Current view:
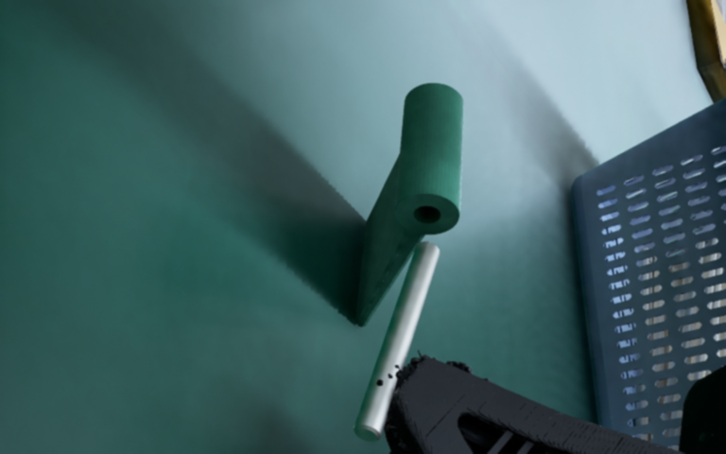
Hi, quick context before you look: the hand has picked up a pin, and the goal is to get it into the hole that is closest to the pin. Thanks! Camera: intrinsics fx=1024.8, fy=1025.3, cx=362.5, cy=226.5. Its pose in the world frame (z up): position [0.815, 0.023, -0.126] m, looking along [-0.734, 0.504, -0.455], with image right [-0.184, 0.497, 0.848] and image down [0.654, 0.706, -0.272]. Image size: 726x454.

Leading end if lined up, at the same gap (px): (425,238)
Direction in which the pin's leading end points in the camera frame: [0.28, -0.72, 0.64]
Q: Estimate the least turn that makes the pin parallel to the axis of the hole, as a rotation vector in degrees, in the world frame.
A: [2, -8, 8]
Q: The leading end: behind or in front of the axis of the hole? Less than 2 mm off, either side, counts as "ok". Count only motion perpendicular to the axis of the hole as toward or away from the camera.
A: Behind
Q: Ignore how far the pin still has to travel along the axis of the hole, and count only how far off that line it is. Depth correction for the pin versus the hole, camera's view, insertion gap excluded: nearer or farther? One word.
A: nearer
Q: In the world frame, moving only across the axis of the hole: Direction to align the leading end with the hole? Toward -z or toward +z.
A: +z
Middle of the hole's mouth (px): (427,214)
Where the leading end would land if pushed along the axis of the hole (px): (429,225)
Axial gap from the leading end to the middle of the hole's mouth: 7.5 mm
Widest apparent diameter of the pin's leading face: 25 px
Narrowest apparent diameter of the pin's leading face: 16 px
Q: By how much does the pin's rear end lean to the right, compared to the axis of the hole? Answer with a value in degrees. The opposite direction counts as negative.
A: -11
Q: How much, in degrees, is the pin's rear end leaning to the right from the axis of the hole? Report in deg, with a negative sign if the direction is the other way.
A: -11
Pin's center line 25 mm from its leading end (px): (402,326)
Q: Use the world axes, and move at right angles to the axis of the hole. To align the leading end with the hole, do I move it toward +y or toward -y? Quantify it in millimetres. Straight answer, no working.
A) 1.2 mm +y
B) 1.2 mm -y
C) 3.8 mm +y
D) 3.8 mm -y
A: D
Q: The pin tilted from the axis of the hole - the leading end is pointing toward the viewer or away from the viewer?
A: Away
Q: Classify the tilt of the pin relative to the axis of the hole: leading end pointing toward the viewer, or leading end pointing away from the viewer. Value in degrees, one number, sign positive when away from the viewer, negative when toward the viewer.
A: 3
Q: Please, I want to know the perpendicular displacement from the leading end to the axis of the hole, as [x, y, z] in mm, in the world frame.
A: [0.7, -3.8, 1.3]
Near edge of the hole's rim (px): (427,205)
